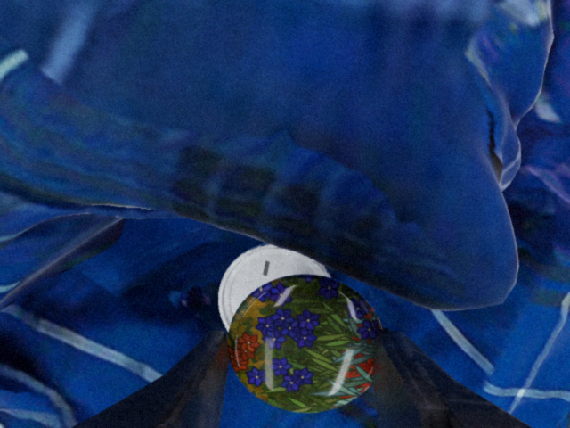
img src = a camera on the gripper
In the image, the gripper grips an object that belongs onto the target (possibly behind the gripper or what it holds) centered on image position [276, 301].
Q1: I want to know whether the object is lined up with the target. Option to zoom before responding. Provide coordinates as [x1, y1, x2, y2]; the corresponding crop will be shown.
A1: [180, 108, 500, 428]
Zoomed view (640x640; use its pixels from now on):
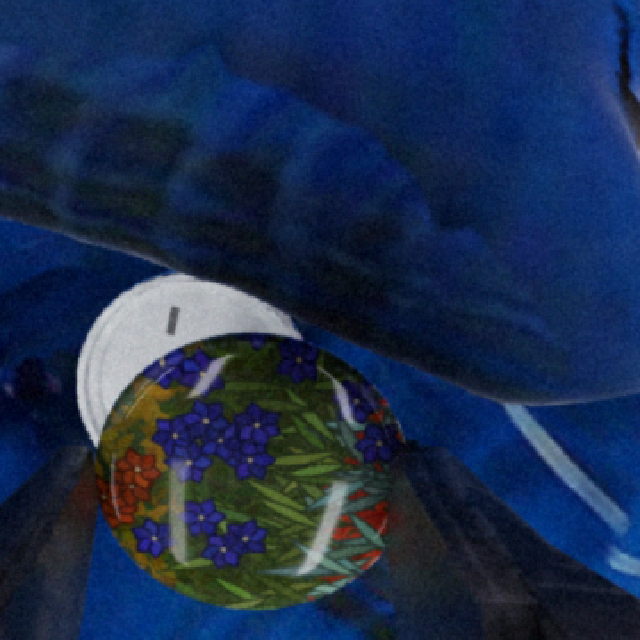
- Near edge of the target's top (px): (207, 271)
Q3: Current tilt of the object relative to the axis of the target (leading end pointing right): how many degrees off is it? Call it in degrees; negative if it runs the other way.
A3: -1
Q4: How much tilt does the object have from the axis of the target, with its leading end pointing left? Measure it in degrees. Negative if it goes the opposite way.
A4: 1
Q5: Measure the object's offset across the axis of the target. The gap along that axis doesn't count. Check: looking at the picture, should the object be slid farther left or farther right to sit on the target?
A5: Farther left
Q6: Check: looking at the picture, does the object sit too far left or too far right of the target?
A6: Too far right
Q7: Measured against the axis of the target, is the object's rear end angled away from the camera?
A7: Yes
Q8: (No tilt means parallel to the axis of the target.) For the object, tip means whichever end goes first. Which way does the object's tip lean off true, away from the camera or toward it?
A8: Toward
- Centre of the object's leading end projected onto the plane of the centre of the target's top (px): (253, 389)
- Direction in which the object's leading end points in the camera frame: [0.04, -0.32, 0.95]
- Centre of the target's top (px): (194, 388)
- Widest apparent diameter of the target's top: 240 px
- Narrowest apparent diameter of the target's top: 228 px
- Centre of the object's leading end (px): (251, 471)
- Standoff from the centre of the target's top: 37 mm
